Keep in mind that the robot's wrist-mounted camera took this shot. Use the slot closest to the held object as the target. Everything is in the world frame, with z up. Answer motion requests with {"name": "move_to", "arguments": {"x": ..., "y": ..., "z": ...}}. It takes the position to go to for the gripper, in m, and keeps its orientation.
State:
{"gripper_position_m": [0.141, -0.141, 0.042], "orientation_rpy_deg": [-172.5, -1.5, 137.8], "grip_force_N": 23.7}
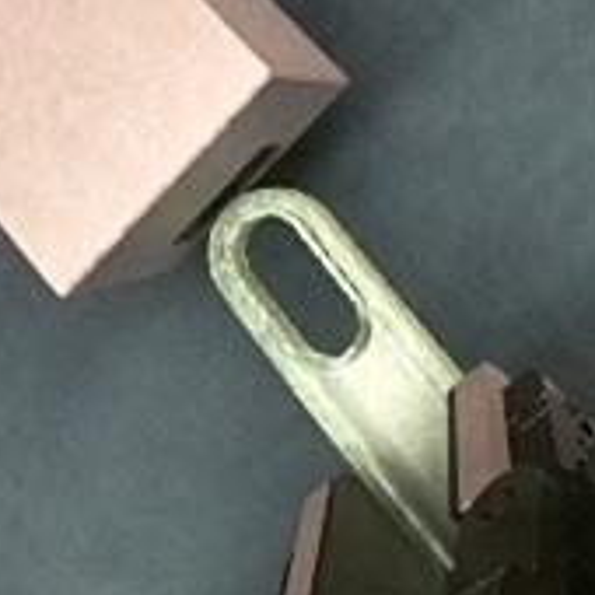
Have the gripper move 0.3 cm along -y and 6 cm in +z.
{"name": "move_to", "arguments": {"x": 0.141, "y": -0.144, "z": 0.102}}
